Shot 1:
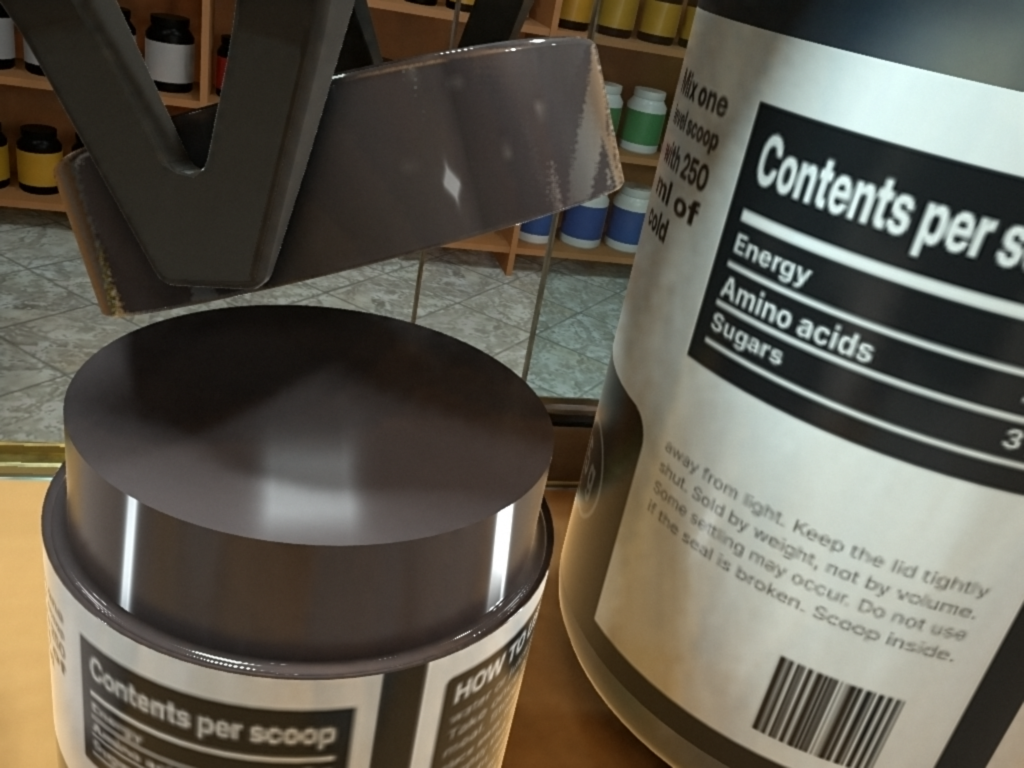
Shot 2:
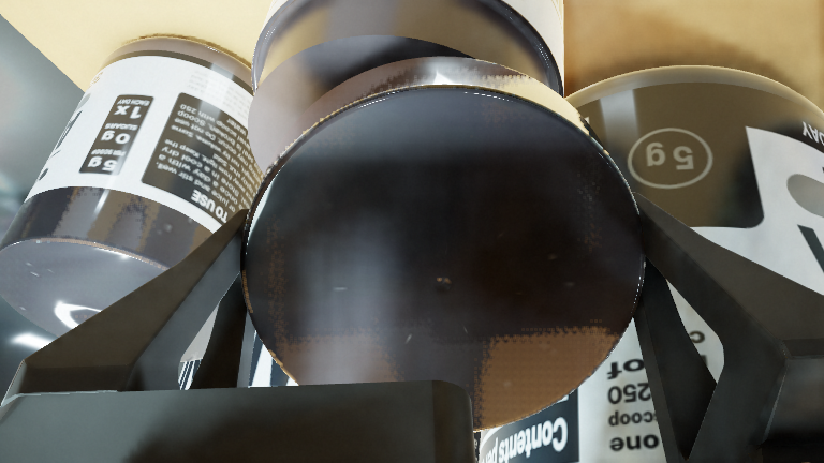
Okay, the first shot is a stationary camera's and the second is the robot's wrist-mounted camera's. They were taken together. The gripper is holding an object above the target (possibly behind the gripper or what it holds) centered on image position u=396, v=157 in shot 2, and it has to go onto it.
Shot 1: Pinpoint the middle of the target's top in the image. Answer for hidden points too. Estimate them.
[323, 399]

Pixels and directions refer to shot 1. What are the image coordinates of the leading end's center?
[371, 244]

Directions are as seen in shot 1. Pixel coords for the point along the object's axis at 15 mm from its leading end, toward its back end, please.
[348, 160]

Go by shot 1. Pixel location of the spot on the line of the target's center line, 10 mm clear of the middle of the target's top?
[328, 349]

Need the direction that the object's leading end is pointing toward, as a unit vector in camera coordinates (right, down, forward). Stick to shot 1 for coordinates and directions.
[0.23, 0.94, 0.24]

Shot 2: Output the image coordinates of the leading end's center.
[438, 234]

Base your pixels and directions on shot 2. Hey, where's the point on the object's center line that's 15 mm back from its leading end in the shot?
[441, 263]

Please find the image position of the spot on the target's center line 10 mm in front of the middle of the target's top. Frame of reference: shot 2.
[391, 184]

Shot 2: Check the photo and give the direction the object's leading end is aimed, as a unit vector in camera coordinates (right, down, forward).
[0.00, -0.46, 0.89]

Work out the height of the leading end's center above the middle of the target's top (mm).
25 mm

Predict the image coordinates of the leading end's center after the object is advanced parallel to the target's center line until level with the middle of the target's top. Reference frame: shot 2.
[447, 162]

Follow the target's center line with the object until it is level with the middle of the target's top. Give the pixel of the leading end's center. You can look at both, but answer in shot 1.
[357, 369]

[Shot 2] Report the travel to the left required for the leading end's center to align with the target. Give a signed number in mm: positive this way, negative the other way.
14

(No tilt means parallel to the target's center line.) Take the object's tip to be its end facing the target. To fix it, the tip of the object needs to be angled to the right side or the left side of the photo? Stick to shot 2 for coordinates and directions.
It needs to be angled to the right side.

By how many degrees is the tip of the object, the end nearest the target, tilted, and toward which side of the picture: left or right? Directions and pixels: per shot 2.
4.0° to the left

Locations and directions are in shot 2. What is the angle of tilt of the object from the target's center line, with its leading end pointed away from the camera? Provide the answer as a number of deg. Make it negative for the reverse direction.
26.3

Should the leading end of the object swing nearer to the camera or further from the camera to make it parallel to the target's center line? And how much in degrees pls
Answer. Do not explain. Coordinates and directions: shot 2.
Nearer, 26.3°
